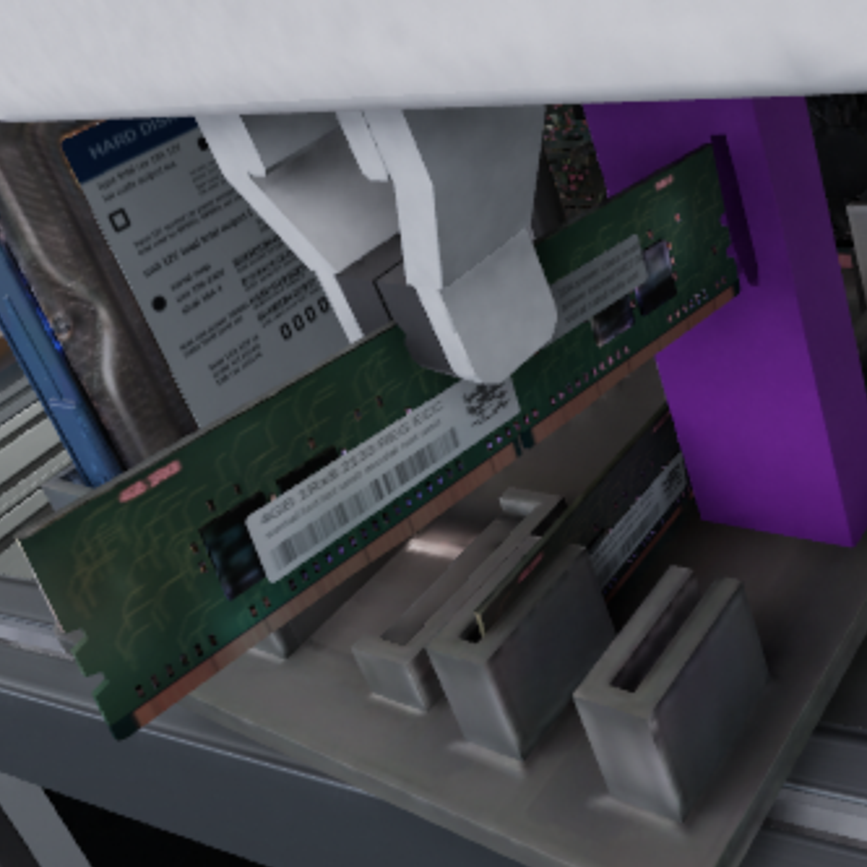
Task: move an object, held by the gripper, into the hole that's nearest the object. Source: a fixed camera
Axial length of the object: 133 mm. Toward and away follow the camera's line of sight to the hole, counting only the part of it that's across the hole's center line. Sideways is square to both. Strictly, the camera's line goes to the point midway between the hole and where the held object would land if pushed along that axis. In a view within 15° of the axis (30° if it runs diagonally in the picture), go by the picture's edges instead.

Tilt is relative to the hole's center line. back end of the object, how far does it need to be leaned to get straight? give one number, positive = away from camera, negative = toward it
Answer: -4.6°
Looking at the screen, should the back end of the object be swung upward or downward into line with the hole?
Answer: downward
